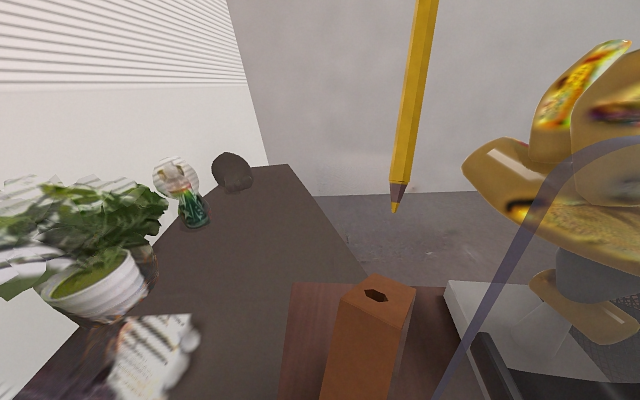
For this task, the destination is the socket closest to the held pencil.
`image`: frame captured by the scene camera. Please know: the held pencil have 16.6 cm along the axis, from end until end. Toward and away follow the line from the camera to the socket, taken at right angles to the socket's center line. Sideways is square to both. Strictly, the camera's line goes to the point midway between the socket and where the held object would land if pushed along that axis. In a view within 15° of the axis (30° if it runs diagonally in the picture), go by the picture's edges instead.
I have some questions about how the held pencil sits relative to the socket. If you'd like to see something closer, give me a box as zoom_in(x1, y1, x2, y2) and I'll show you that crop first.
zoom_in(270, 160, 470, 360)
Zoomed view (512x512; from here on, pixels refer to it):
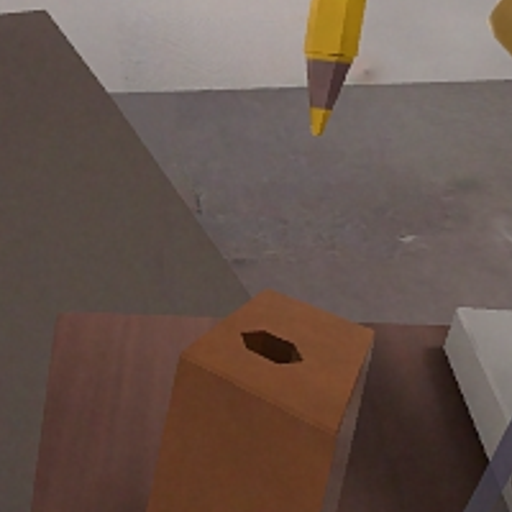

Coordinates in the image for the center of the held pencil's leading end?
(316, 134)

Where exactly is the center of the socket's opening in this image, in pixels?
(271, 346)

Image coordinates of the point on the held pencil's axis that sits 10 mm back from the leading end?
(327, 67)

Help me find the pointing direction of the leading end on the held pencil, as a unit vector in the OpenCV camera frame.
[-0.12, 0.99, 0.10]

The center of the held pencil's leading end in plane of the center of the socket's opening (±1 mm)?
no

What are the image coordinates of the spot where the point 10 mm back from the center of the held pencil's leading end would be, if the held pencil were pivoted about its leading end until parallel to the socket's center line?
(330, 68)

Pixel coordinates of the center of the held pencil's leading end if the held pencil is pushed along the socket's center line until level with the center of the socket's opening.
(272, 337)

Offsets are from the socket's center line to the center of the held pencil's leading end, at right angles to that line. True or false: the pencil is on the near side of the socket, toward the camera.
False

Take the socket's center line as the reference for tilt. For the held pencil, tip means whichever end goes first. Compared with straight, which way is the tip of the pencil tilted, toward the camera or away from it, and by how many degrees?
Away from the camera, 6°

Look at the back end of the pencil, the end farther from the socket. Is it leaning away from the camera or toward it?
Toward it

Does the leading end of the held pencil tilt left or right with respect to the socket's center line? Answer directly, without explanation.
right

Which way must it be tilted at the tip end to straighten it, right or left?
left
